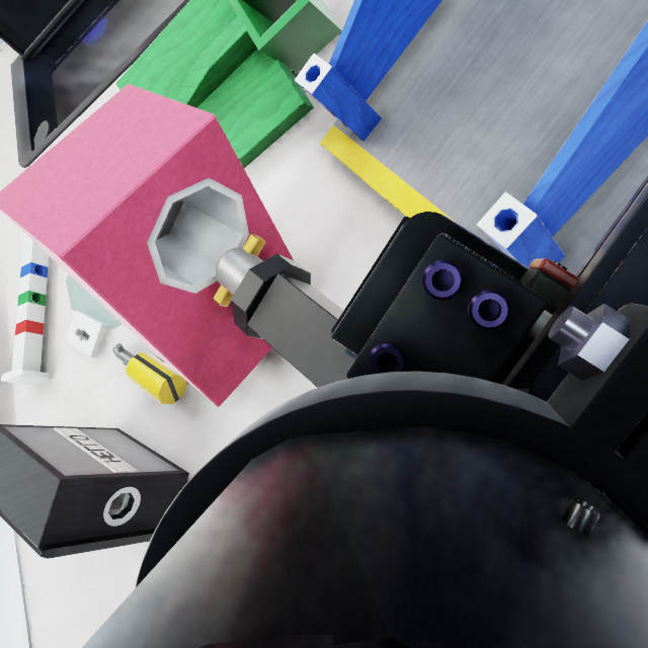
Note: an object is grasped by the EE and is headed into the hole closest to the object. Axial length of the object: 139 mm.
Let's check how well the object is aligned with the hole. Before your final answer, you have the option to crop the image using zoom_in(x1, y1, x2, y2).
zoom_in(110, 130, 390, 410)
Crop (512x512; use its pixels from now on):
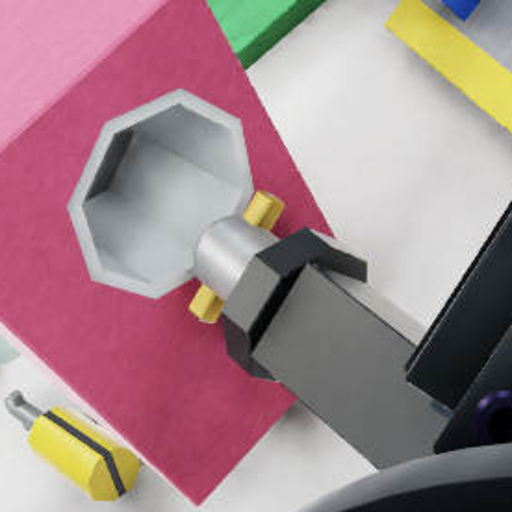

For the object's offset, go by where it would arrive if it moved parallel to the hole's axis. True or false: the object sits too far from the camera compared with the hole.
True

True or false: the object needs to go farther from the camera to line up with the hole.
False

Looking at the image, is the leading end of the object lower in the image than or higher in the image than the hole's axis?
Lower

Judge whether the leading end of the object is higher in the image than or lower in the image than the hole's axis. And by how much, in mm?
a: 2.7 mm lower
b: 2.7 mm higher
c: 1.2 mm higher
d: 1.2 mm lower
a

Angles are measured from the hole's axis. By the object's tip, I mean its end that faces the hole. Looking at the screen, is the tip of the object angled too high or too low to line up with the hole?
Too high

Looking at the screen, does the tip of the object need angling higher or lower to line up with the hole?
Lower

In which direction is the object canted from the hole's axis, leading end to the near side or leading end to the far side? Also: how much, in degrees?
Near side, 4.6°

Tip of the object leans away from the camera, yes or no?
No

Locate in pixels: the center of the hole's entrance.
(167, 198)

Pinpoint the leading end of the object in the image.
(222, 246)

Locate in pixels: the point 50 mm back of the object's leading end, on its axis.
(395, 387)

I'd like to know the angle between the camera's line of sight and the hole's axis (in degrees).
40.5°

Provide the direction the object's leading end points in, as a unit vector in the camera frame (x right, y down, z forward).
[-0.68, -0.54, 0.49]

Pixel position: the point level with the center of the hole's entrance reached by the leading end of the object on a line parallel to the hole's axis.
(216, 243)

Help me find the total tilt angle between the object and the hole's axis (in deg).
8.2°
